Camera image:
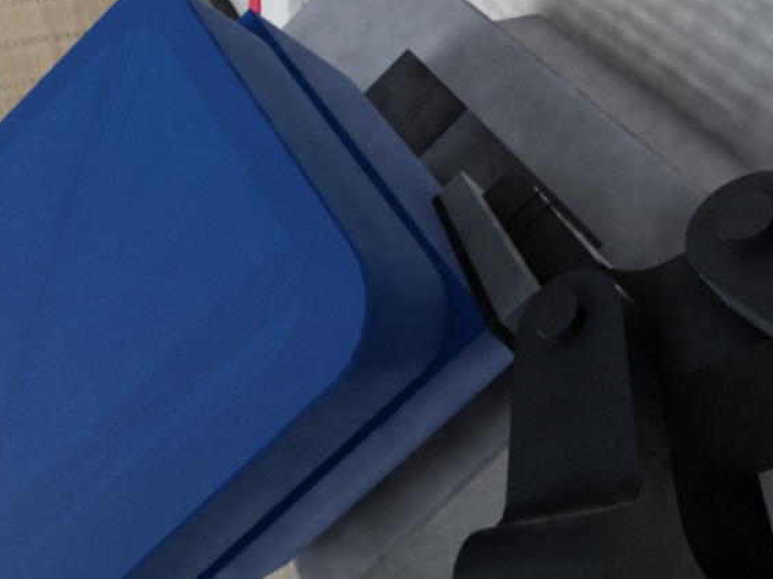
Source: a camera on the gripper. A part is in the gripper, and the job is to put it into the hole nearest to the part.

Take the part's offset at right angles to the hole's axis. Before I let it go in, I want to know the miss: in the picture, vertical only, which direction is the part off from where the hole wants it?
Down
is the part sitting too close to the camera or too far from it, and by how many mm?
too far from the camera, 2.9 mm
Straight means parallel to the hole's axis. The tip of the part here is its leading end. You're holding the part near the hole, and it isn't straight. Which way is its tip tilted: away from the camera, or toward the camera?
away
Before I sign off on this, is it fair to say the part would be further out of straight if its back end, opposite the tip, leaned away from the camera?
No
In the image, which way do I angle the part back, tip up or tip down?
Tip down
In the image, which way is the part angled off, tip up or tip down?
Tip up
